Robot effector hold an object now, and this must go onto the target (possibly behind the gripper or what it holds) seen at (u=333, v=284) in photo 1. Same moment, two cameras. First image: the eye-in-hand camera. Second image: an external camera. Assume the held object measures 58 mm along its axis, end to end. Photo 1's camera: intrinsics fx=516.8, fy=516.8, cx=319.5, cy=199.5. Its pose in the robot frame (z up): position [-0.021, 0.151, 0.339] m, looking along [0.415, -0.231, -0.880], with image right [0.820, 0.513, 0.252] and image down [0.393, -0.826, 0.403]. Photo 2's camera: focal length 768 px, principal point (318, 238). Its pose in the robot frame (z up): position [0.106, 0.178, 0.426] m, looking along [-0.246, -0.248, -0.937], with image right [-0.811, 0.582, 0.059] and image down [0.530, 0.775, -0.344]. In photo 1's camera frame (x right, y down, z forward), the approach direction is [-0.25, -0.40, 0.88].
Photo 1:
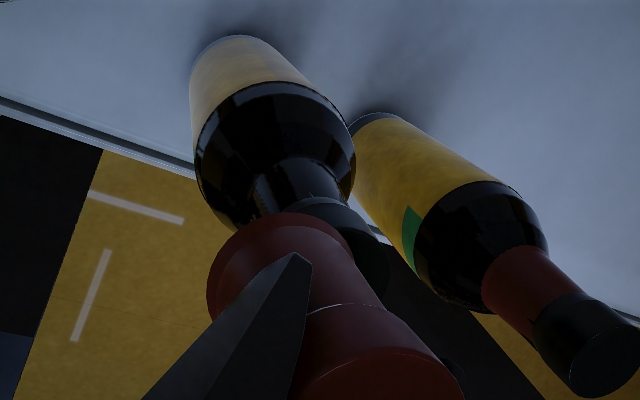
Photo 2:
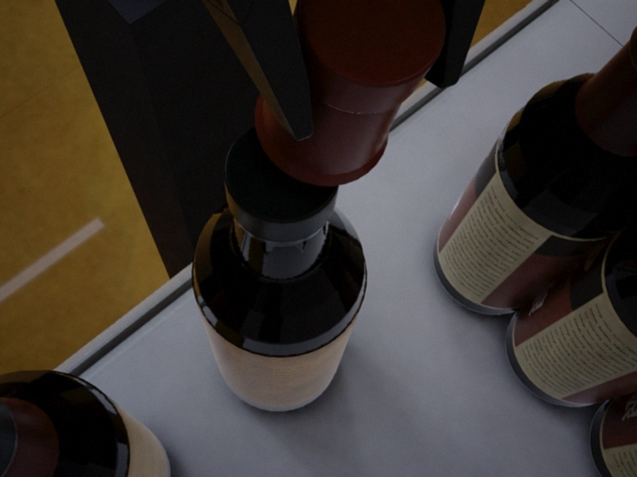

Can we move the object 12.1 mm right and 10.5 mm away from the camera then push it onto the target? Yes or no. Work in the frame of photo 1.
No. Tilt the object's tail end 6° left and 8° away from the camera, pivoting on its leading end. Then make that move, and guide it straight on.
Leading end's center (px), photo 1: (284, 287)
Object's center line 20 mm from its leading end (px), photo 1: (306, 325)
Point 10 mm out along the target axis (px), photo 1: (344, 305)
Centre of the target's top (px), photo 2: (282, 168)
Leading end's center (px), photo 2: (323, 121)
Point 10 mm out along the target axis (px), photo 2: (283, 152)
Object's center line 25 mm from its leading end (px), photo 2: (342, 84)
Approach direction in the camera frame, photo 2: [-0.06, 0.34, 0.94]
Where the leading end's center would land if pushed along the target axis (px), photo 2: (321, 133)
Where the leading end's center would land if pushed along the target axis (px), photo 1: (279, 272)
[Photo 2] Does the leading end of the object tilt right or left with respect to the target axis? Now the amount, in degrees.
8° left
